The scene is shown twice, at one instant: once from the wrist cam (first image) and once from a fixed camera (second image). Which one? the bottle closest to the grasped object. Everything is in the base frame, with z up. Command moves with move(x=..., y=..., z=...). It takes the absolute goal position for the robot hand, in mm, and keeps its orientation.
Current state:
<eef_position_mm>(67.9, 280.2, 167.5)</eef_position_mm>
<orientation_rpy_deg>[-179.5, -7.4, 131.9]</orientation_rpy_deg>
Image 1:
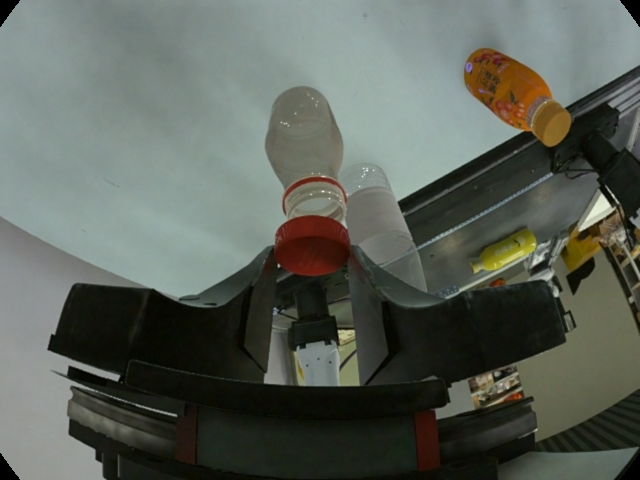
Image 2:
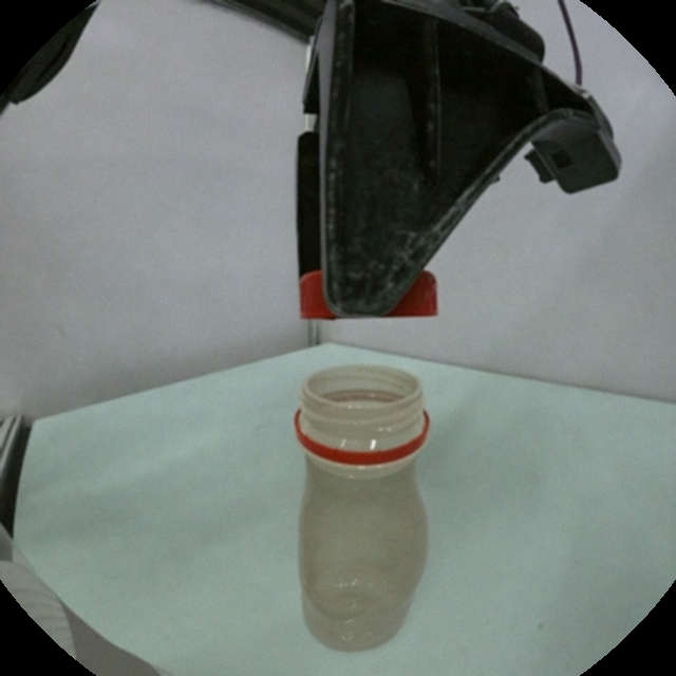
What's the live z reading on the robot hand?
167.5
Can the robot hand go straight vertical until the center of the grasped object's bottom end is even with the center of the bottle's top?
move(x=67.9, y=280.2, z=150.0)
